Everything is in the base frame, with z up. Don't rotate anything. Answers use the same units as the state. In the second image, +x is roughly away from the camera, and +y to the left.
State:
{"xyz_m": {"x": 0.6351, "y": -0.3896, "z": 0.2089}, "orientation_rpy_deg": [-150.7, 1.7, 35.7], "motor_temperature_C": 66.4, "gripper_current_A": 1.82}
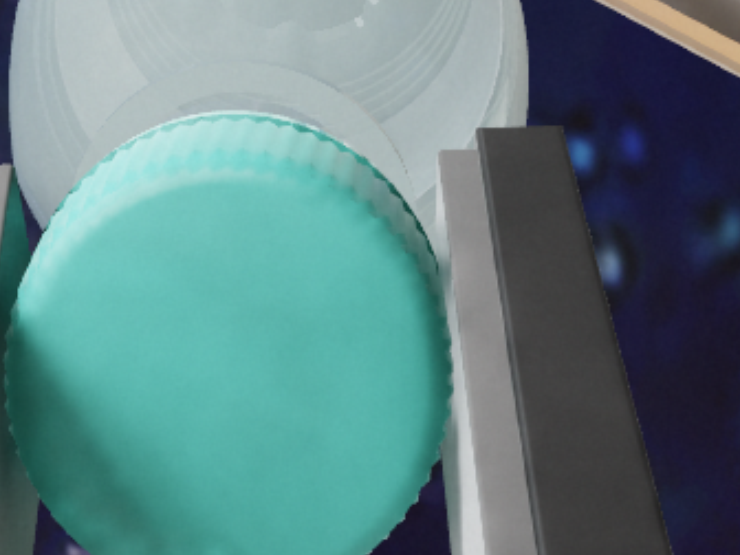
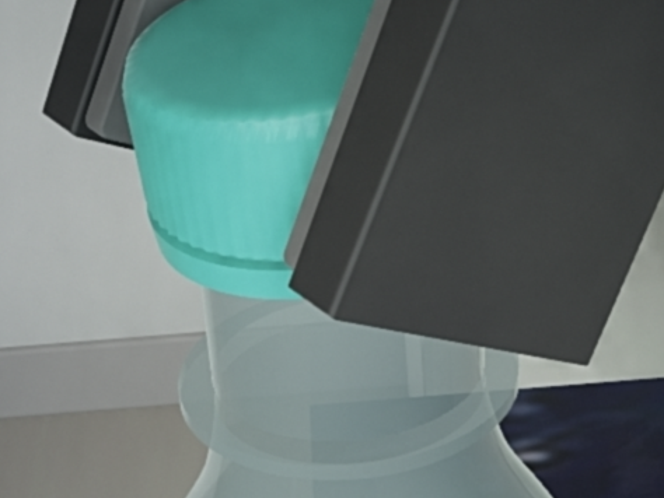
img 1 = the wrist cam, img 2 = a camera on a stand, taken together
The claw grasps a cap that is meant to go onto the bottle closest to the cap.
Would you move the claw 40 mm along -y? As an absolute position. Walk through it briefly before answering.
Now at {"x": 0.6351, "y": -0.3896, "z": 0.2089}
Move by {"x": 0.0000, "y": -0.0400, "z": 0.0000}
x: 0.6351 + 0.0000 = 0.6351
y: -0.3896 - 0.0400 = -0.4296
z: 0.2089 + 0.0000 = 0.2089
Answer: {"x": 0.6351, "y": -0.4296, "z": 0.2089}
